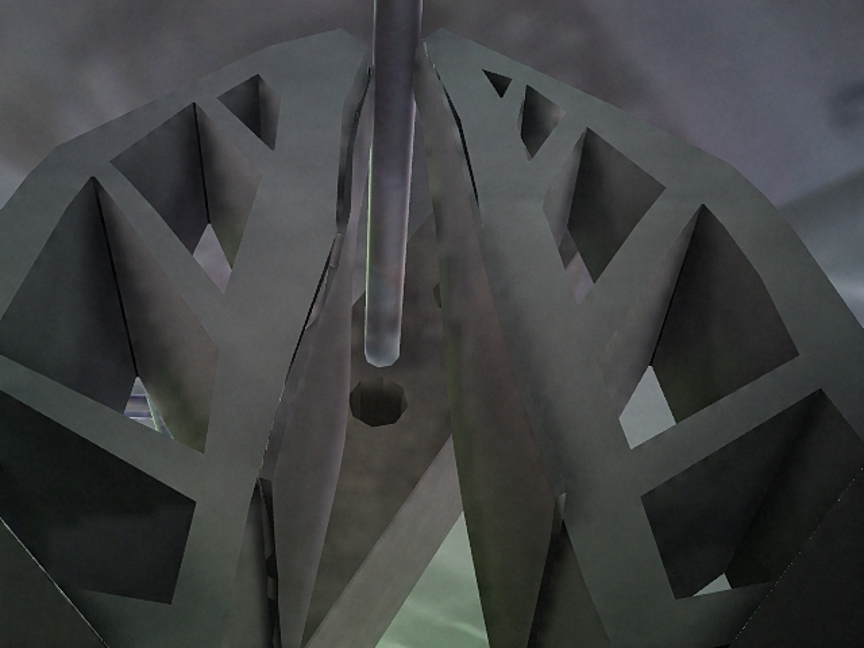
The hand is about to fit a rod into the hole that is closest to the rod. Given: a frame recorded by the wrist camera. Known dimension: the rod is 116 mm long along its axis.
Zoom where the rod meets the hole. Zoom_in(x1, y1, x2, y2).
zoom_in(250, 150, 540, 440)
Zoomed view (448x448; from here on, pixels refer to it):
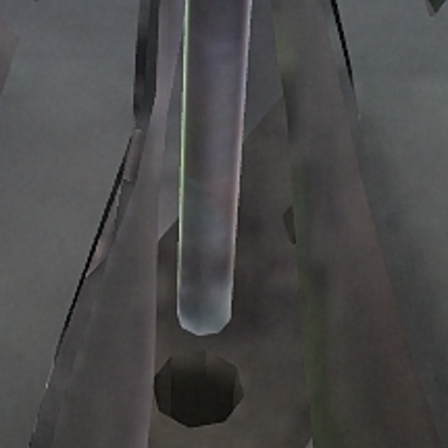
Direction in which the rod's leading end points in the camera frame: [-0.07, 0.69, 0.72]
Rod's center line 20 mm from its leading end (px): [211, 147]
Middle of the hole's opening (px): [197, 388]
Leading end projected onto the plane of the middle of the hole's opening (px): [203, 324]
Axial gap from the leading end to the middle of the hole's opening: 1.3 mm
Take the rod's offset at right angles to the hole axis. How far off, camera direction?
6.8 mm too far from the camera.
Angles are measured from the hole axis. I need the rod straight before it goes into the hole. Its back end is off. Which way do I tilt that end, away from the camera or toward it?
Toward the camera.
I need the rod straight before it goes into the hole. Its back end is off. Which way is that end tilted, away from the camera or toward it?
Away from the camera.
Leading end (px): [203, 315]
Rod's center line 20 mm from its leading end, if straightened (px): [210, 169]
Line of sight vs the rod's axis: 42 degrees
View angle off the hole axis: 32 degrees
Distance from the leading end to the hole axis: 6.8 mm
